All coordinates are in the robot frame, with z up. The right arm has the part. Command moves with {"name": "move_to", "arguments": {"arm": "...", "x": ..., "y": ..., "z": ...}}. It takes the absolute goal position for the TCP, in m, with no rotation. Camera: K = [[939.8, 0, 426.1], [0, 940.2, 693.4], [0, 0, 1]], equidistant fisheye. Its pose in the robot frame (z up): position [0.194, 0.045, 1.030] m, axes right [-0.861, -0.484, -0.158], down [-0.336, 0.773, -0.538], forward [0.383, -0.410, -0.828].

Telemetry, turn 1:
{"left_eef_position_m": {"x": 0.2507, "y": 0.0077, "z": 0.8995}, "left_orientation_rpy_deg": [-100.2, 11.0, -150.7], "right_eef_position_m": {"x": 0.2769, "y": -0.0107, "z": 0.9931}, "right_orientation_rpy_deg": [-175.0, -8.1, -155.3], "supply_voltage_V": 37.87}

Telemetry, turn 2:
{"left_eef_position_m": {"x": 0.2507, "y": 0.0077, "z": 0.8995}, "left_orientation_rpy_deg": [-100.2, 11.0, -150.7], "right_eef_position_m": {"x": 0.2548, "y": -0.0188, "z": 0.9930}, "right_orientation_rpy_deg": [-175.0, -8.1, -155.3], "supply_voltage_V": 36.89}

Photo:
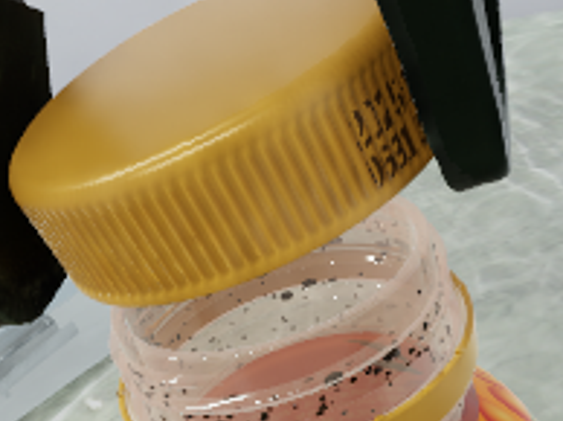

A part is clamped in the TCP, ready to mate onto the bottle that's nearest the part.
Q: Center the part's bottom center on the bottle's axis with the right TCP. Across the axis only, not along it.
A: {"name": "move_to", "arguments": {"arm": "right", "x": 0.2567, "y": -0.0185, "z": 0.9930}}
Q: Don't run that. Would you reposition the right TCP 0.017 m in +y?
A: {"name": "move_to", "arguments": {"arm": "right", "x": 0.2548, "y": -0.0018, "z": 0.9930}}
